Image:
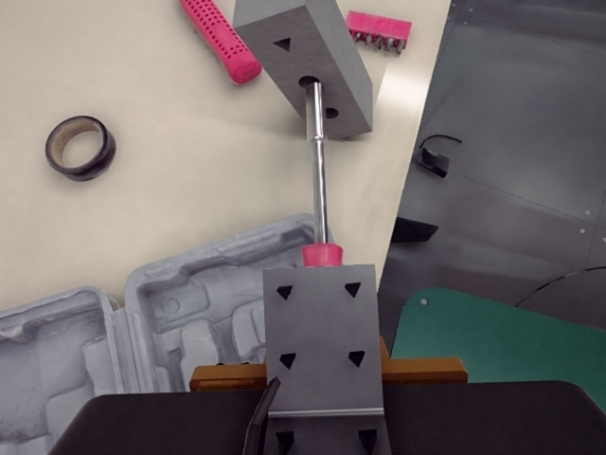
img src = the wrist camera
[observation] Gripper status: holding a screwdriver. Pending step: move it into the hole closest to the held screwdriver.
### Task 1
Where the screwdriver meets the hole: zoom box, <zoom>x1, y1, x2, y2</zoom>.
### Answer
<zoom>270, 50, 370, 150</zoom>
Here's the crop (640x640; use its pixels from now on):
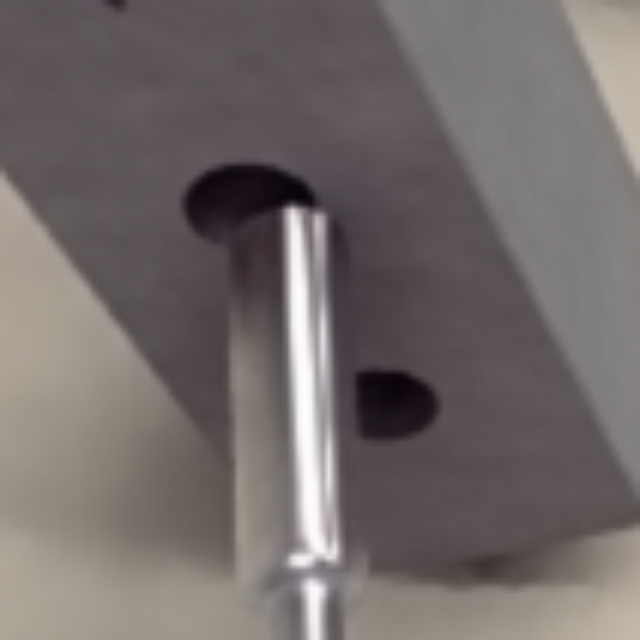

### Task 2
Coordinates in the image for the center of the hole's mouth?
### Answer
x=250, y=208

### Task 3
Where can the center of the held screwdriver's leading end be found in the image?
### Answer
x=288, y=244

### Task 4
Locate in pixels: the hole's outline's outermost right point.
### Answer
x=319, y=212

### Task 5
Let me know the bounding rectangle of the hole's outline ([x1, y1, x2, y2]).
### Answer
[182, 163, 318, 252]

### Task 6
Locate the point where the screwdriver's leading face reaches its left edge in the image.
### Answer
x=227, y=245

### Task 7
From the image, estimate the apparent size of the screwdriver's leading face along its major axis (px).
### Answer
122

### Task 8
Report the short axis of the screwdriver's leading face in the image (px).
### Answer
79

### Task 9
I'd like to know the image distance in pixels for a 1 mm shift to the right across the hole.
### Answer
12.1

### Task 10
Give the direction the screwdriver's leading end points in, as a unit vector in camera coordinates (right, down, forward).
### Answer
[-0.03, -0.94, 0.33]

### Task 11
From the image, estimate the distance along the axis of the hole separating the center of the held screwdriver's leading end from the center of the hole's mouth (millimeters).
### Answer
2.2

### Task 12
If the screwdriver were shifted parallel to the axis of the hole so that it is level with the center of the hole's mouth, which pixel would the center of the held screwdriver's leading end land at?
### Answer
x=289, y=222

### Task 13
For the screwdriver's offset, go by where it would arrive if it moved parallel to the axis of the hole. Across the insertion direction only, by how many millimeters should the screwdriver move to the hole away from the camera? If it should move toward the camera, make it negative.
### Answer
-1.5 mm

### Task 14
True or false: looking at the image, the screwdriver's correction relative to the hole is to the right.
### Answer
False

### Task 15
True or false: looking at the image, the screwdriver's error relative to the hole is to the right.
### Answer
True

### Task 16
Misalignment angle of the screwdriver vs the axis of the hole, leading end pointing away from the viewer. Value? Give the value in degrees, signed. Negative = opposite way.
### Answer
+1

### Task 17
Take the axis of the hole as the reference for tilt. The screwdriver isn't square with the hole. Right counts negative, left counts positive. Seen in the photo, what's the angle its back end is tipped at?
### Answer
-5°

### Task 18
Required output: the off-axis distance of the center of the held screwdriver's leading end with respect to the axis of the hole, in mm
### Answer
3.6
